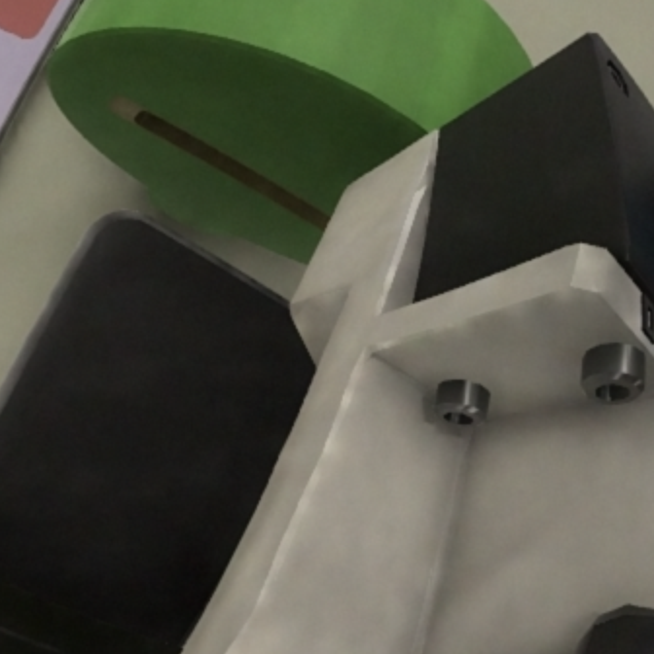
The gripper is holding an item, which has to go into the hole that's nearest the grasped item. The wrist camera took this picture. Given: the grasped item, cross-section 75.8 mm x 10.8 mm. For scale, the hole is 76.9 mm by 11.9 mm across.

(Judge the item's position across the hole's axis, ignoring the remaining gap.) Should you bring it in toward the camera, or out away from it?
In toward the camera

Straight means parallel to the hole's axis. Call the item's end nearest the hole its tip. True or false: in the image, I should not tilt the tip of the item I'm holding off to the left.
False

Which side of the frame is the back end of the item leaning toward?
Left

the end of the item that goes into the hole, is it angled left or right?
right

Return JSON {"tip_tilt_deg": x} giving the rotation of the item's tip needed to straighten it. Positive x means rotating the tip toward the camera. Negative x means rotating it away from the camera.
{"tip_tilt_deg": 3}
